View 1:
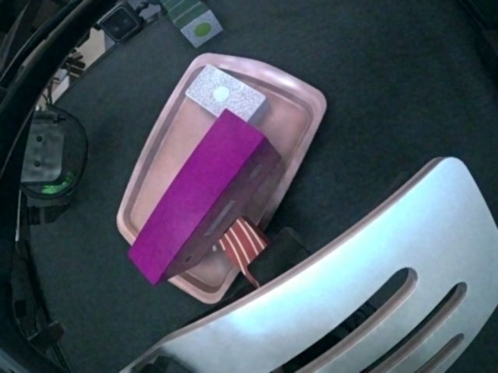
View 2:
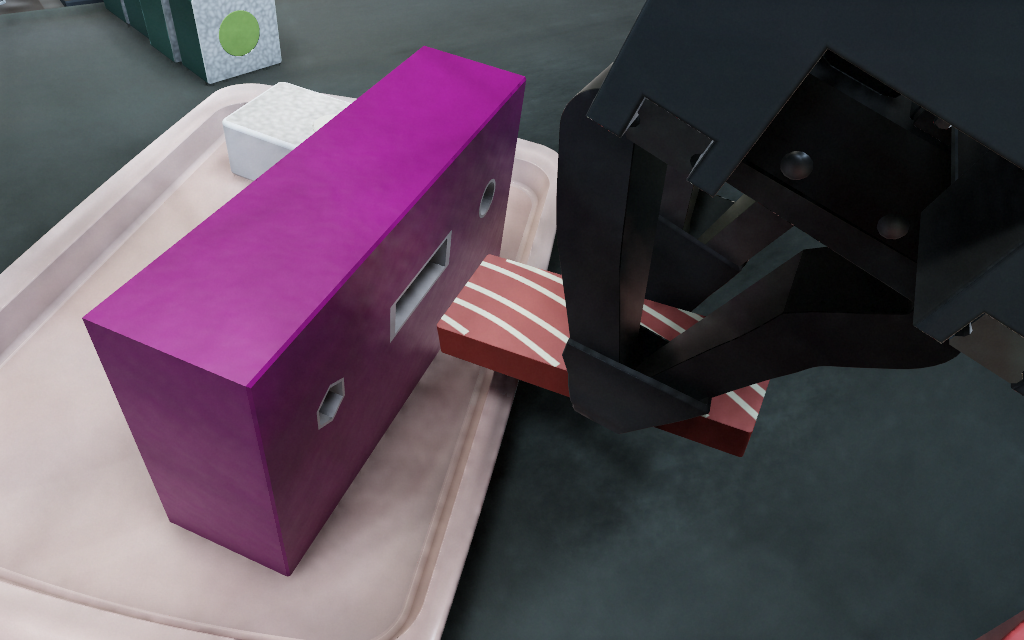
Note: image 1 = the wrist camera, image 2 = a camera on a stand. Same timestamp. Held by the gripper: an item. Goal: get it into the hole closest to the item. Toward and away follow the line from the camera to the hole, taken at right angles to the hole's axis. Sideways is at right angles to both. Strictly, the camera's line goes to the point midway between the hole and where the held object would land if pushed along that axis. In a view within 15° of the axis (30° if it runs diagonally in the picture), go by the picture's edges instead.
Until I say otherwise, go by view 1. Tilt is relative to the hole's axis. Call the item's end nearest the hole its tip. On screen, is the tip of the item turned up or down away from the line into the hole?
up
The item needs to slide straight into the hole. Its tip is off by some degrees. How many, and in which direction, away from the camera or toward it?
6 degrees, away from the camera.
